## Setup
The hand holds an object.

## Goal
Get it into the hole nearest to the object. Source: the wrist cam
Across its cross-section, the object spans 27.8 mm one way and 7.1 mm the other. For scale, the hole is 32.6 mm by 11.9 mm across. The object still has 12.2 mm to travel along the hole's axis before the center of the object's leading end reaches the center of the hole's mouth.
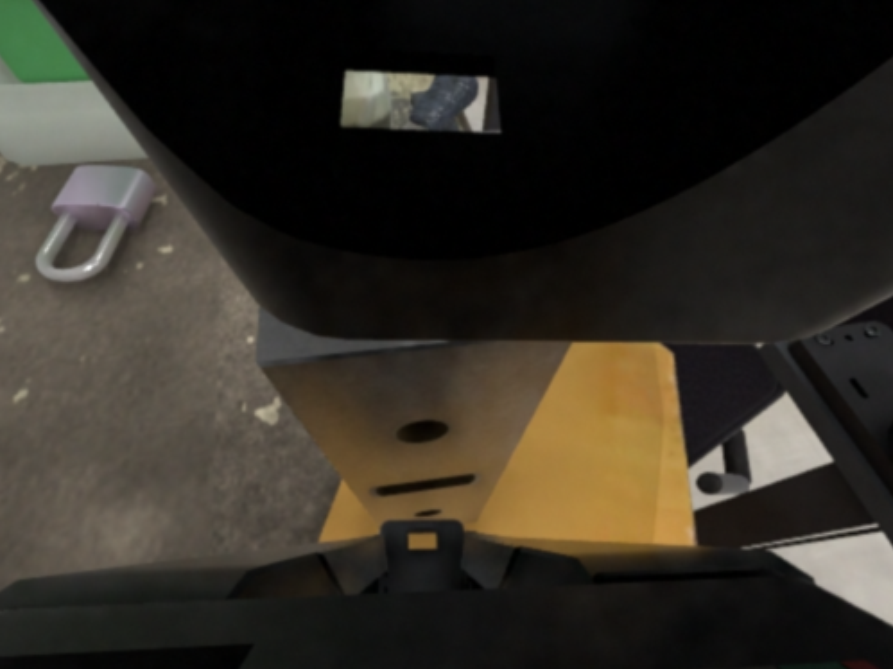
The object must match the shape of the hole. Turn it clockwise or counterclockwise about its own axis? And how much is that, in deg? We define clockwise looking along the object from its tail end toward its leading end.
Counterclockwise, 10 degrees
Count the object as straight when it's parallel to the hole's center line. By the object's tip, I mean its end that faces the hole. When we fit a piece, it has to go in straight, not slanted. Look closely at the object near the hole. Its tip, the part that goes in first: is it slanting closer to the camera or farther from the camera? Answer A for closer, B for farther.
A
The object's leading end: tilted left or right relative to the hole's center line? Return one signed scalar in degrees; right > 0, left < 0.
6
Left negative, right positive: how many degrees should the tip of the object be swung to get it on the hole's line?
-6°
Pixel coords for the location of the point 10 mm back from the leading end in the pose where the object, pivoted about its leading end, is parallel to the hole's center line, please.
(426, 555)
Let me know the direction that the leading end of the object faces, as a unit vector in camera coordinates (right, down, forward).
[-0.04, -0.92, 0.38]
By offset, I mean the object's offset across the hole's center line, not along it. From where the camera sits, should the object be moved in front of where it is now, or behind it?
behind
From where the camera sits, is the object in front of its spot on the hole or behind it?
in front
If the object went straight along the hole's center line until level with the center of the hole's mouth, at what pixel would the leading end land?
(417, 479)
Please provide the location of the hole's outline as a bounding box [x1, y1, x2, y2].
[372, 473, 477, 497]
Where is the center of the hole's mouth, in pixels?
(426, 485)
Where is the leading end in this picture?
(422, 519)
